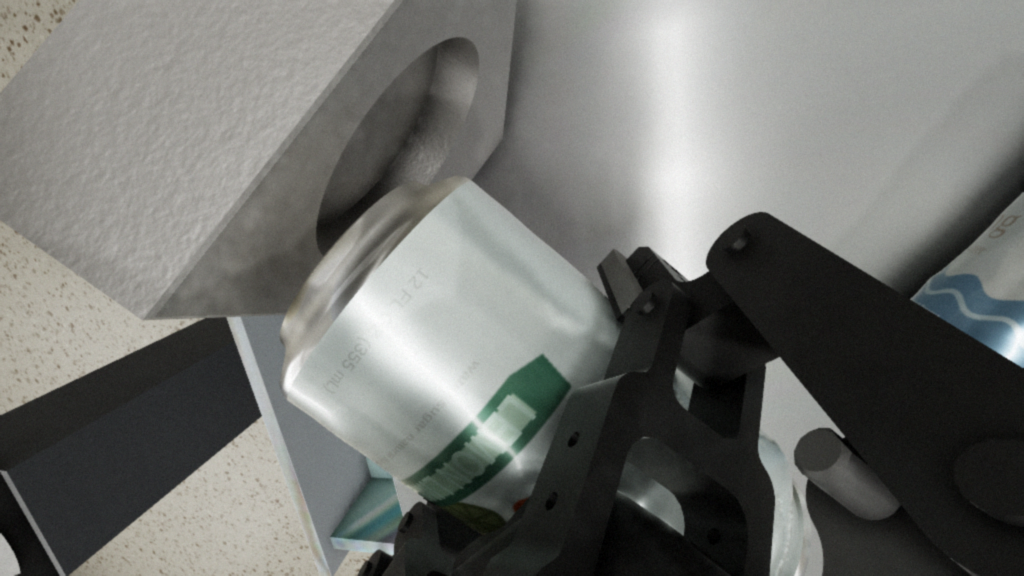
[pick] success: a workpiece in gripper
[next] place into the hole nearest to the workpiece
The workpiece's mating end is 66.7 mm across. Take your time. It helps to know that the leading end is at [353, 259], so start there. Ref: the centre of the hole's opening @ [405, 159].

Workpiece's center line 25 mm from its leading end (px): [433, 323]
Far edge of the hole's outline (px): [425, 188]
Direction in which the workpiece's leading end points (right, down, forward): [-0.77, -0.63, -0.09]
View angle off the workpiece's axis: 78°
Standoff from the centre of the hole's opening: 7.9 mm
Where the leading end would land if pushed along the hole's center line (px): [326, 240]
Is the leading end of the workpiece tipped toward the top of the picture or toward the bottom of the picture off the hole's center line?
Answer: Up
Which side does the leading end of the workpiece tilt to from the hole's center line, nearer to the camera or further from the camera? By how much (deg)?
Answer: 4° nearer
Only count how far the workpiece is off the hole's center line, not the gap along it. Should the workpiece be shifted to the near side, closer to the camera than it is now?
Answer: No
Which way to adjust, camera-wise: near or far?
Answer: Far.
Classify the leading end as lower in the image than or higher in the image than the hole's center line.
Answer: Lower
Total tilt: 5°
